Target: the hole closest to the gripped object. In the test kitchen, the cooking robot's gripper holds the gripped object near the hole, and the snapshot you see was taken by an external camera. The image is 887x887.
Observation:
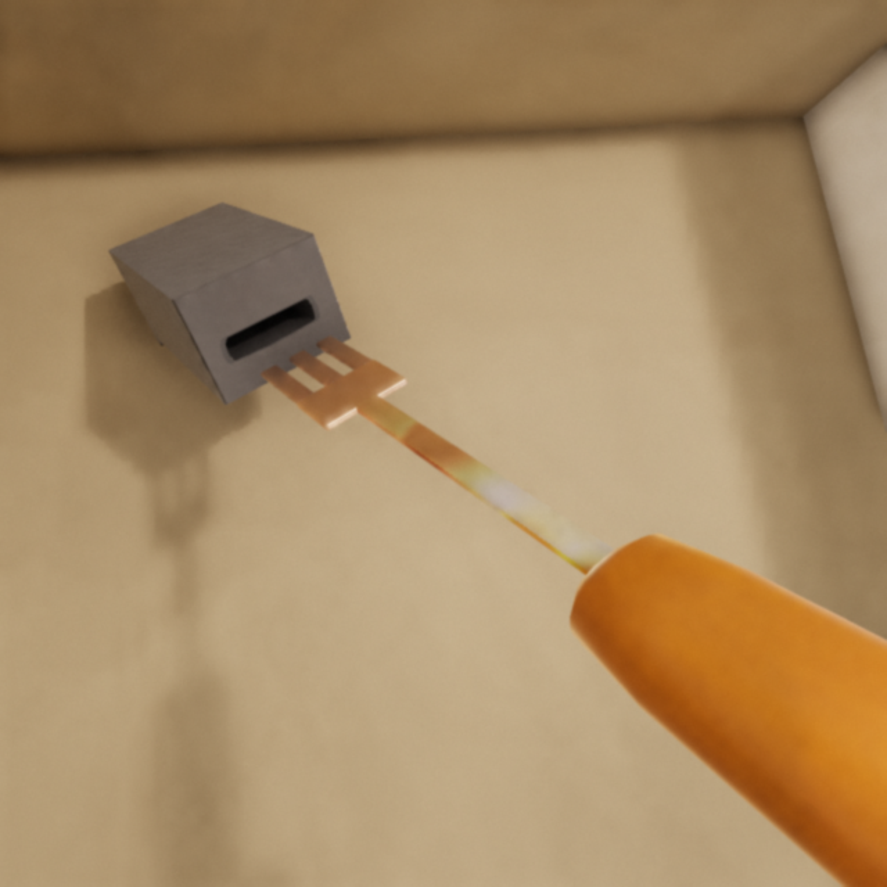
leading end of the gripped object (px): [296, 355]
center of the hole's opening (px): [271, 329]
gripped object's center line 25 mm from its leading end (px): [362, 397]
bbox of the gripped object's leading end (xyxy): [259, 334, 331, 377]
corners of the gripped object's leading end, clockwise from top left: [259, 372], [329, 334], [331, 339], [262, 377]
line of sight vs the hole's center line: 26°
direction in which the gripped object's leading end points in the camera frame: [-0.58, -0.36, 0.73]
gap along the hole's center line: 13 mm
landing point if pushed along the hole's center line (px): [269, 337]
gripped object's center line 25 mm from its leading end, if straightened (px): [360, 398]
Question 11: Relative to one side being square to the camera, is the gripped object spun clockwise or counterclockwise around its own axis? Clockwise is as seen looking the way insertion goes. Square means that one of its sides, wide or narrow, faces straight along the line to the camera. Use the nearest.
clockwise
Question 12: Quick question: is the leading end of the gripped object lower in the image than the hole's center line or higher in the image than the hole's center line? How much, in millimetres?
2 mm lower
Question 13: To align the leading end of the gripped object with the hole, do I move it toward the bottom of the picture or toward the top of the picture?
up
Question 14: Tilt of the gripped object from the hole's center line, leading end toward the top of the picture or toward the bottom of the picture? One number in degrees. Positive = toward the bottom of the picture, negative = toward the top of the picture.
0
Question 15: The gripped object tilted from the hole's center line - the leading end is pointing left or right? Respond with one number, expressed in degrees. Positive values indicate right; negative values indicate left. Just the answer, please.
-1
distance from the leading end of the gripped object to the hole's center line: 2 mm
